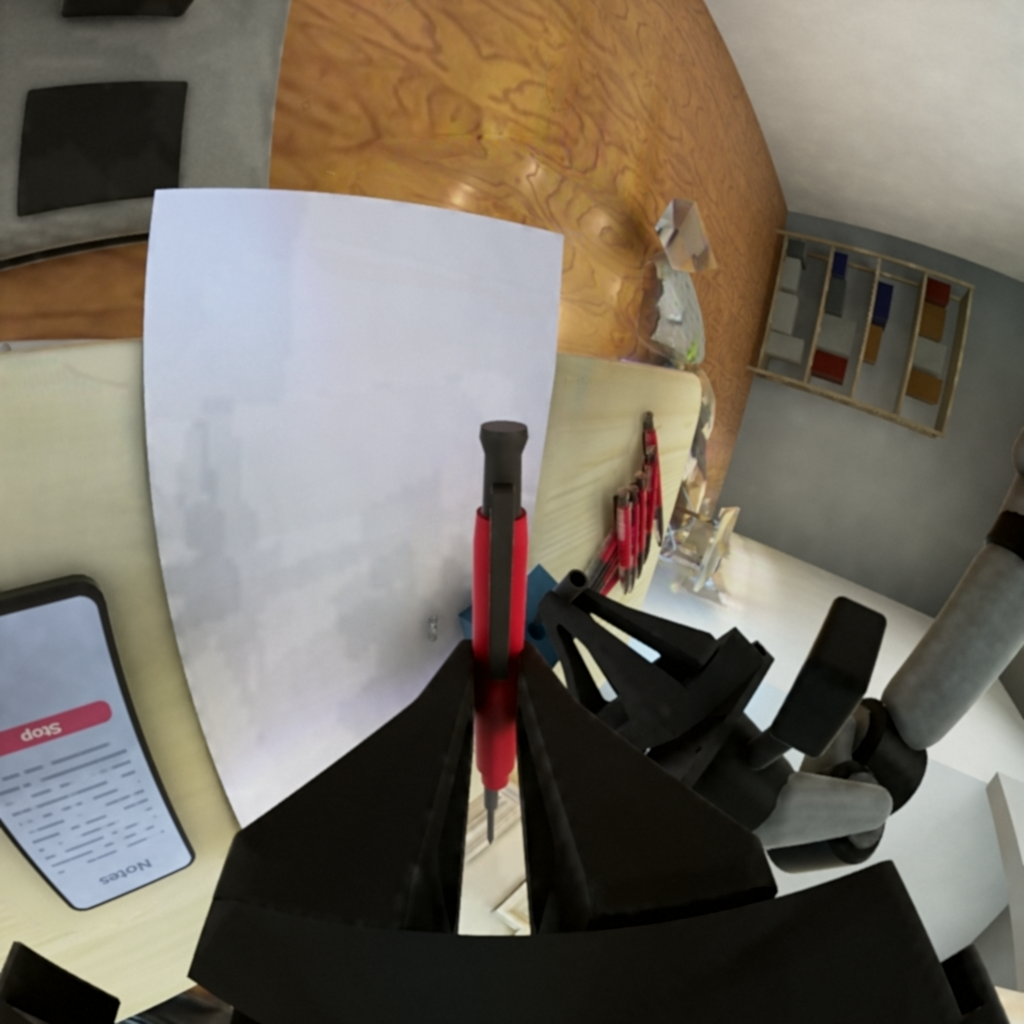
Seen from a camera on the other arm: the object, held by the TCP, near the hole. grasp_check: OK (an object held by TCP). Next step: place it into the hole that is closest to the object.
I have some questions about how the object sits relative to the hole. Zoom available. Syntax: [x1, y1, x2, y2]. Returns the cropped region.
[490, 590, 590, 690]
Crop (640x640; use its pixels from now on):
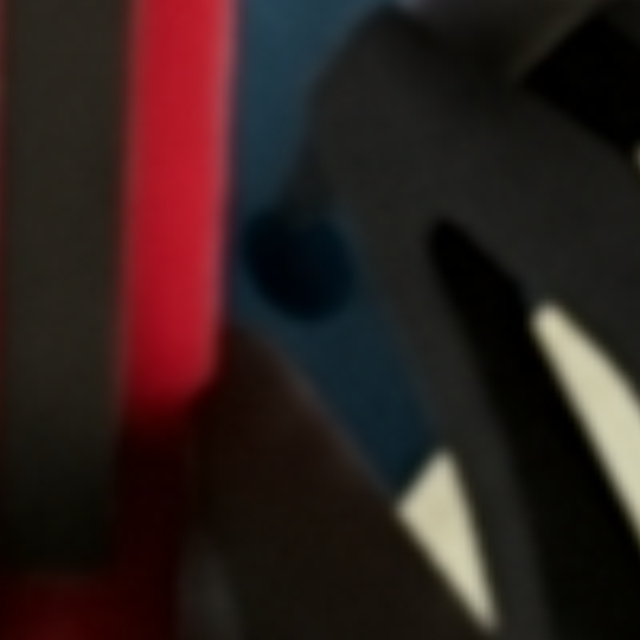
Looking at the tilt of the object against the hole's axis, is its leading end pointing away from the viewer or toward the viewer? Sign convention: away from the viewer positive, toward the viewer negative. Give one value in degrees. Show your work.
If it were straight, the object would be seen about 42° from end-on
It's seen about 32° from end-on
Its tail end leans 42 - 32 = 10° toward the viewer, so its leading end points away from the viewer
So: 10
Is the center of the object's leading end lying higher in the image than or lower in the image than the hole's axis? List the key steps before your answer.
Leading end at [287, 213], hole at [298, 262]
Gap along the axis ≈ 0.3 mm
Pushed straight in, it lands at [285, 214]
Its miss has a component of 46.8 px toward the top of the picture
Scale that way ≈ 12.02 px/mm
Offset = 46.8 / 12.02 = 3.9 mm
So: Higher
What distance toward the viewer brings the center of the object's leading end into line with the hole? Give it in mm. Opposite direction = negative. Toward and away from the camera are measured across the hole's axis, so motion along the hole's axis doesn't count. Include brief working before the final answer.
Leading end at [287, 213], hole at [298, 262]
Gap along the axis ≈ 0.3 mm
Pushed straight in, it lands at [285, 214]
Its miss has a component of 16.7 px away from the viewer
Scale that way ≈ 9.01 px/mm
Offset = 16.7 / 9.01 = 1.9 mm
So: 1.9
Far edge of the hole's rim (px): [338, 234]
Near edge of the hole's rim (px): [256, 291]
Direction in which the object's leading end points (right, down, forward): [-0.33, 0.56, 0.76]
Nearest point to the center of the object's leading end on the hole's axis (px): [300, 261]
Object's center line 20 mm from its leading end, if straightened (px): [427, 114]
